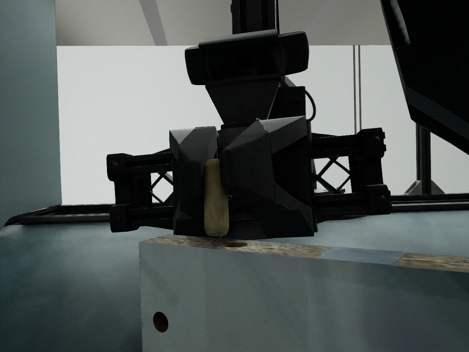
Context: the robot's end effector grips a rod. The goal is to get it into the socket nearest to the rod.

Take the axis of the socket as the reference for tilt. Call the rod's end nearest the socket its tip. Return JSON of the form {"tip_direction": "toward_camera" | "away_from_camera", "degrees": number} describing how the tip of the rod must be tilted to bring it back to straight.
{"tip_direction": "away_from_camera", "degrees": 20}
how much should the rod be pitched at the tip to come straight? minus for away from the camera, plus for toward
-20°
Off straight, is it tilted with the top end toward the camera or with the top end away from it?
Top away
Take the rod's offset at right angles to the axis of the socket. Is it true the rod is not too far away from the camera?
Yes
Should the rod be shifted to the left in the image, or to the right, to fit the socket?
It should be shifted to the right.
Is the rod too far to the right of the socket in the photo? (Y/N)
N
